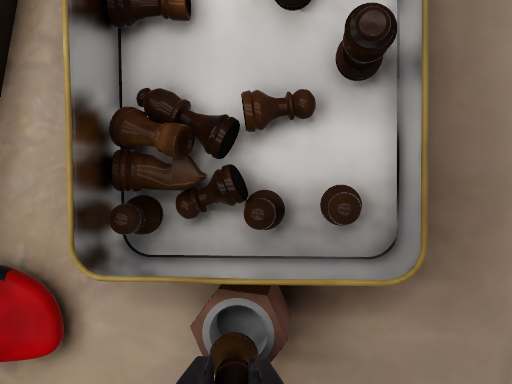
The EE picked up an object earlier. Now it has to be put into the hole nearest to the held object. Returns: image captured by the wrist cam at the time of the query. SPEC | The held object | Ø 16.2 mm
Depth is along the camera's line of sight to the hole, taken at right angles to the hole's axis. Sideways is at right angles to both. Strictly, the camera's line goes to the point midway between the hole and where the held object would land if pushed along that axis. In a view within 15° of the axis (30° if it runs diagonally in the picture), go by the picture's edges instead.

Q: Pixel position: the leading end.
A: (233, 352)
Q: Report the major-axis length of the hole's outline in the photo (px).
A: 59 px
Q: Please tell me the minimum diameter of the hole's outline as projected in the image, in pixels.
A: 56 px
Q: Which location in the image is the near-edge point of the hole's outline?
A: (249, 307)
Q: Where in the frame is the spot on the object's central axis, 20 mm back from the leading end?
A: (234, 377)
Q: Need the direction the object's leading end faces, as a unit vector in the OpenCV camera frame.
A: [-0.05, -0.04, 1.00]
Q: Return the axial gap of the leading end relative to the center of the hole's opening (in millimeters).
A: 9.2 mm
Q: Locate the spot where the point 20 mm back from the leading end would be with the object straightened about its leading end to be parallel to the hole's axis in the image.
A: (223, 377)
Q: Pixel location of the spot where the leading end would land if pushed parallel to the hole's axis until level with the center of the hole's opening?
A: (237, 343)
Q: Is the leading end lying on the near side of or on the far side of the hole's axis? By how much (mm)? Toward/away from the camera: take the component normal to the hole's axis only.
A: Far side, 3.1 mm
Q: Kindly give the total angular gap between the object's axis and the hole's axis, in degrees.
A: 9.5°
